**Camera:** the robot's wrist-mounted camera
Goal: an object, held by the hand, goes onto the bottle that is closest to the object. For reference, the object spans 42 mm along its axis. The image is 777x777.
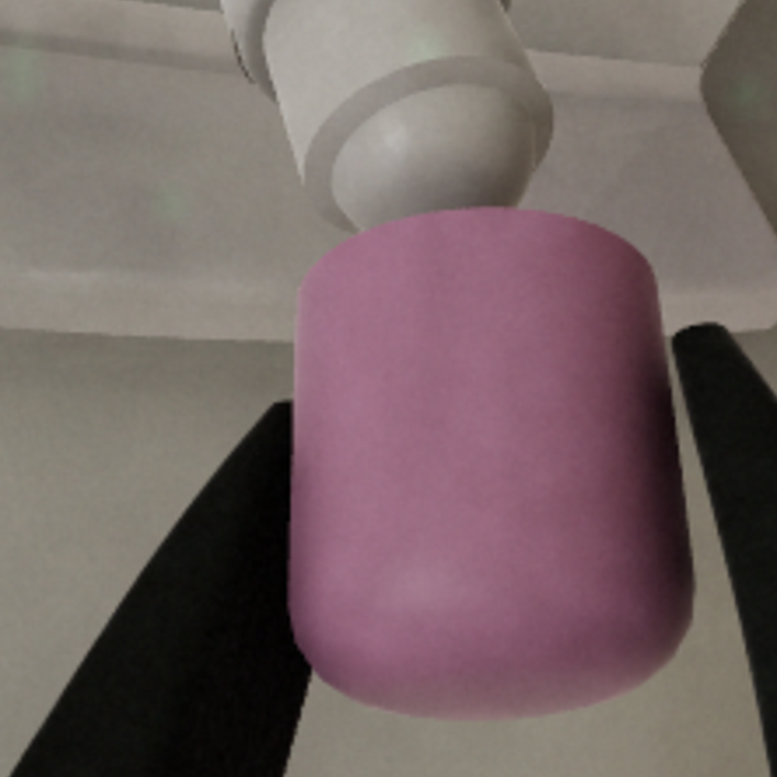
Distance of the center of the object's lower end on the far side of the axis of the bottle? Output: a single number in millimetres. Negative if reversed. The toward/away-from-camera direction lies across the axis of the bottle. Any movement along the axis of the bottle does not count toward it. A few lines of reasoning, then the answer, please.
Leading end at (477, 305), bottle at (461, 226)
Gap along the axis ≈ 12.5 mm
Pushed straight on, it lands at (441, 216)
Its miss has a component of 15.7 px nearer to the camera
Scale that way ≈ 5.45 px/mm
Offset = 15.7 / 5.45 = 2.9 mm
So: -2.9

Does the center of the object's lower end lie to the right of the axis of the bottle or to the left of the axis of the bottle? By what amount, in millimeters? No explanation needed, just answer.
Left, 1.6 mm

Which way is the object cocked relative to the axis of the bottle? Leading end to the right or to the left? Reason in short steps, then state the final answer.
Leading end at (477, 305)
30 mm back along its center line: (491, 582)
If it were straight, that would be at (582, 556)
The difference has a component of 94.4 px to the left
At about 11.18 px/mm, that's 94.4 / 11.18 = 8.4 mm
Its back end leans asin(8.4 / 30) = 16° that way, so its leading end points to the right
So: Right
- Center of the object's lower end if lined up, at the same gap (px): (497, 313)
